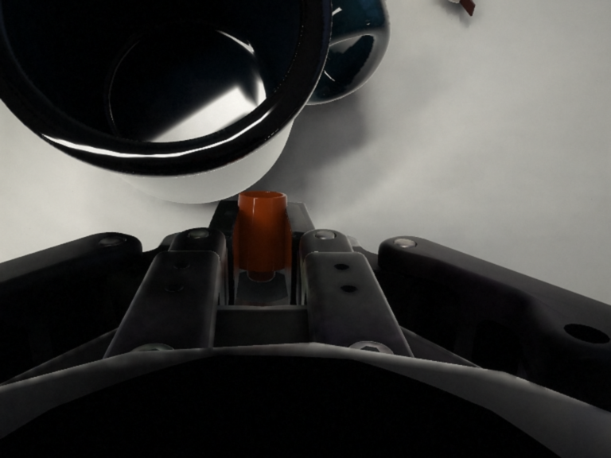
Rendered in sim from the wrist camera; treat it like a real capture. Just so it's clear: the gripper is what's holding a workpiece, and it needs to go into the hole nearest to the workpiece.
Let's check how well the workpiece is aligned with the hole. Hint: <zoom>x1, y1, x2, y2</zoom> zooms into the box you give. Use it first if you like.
<zoom>170, 160, 360, 350</zoom>
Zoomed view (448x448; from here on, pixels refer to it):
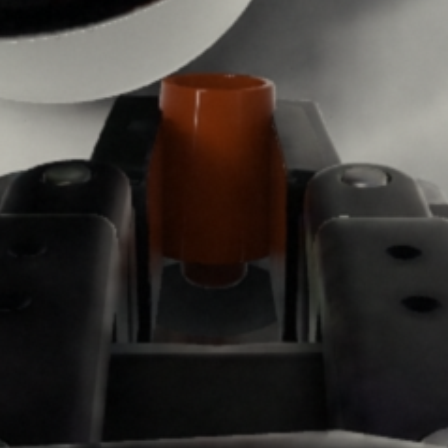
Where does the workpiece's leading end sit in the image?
(213, 280)
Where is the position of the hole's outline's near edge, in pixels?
(212, 336)
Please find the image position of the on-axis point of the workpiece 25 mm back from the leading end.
(217, 106)
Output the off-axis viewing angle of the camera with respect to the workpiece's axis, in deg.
71°
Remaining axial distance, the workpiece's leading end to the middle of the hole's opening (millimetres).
1.6 mm
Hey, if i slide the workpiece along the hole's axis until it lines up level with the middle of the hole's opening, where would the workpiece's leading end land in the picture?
(213, 289)
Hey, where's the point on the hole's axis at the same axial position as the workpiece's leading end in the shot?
(213, 285)
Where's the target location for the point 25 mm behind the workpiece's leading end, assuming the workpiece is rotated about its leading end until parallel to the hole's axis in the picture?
(219, 115)
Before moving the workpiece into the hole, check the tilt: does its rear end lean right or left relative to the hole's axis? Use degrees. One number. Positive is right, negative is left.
-1
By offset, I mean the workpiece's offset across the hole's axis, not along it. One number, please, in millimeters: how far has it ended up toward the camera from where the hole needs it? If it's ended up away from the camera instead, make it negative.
-1.5 mm
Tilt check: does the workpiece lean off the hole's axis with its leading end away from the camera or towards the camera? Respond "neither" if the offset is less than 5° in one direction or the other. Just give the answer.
Towards
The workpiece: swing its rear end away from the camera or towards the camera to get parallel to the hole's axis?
Towards
